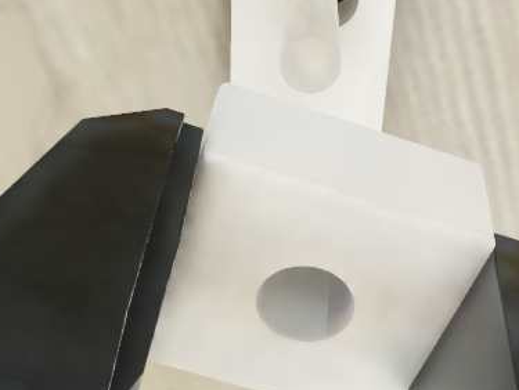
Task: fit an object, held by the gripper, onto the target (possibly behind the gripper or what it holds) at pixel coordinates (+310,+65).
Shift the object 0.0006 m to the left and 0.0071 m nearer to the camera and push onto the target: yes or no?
No. Tilt the object's back end 3° to the right and 6° nearer to the camera, pivoting on its leading end. Then make that move, and slide it straight on.

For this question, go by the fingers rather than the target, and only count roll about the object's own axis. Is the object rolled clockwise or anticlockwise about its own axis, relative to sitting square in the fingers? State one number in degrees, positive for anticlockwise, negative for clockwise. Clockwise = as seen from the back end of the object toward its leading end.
0

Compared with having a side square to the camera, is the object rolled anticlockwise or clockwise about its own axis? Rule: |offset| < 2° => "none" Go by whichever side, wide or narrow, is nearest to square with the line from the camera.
Clockwise

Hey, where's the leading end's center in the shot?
x=313, y=223

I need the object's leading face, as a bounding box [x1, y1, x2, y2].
[163, 77, 483, 341]

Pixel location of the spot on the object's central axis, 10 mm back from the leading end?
x=308, y=276

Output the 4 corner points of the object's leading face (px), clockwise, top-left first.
x=222, y=77, x=483, y=162, x=387, y=341, x=163, y=277

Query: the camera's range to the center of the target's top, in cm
13.3 cm

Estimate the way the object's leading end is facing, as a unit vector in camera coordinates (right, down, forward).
[0.06, -0.62, 0.78]

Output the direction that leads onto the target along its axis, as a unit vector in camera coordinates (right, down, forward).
[0.01, -0.54, 0.84]

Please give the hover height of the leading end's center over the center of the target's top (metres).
0.0340 m

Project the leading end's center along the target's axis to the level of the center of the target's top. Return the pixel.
x=314, y=110
